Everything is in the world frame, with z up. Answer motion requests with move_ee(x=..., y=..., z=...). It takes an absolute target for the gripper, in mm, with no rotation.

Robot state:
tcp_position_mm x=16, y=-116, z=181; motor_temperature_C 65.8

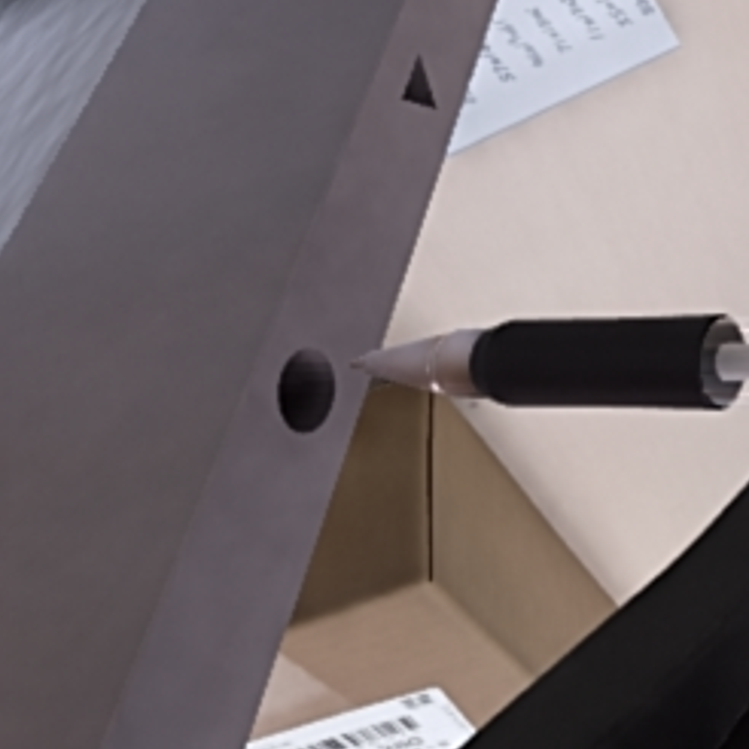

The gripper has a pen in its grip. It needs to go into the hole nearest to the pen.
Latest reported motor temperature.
65.8 C
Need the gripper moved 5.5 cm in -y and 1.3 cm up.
move_ee(x=16, y=-171, z=194)
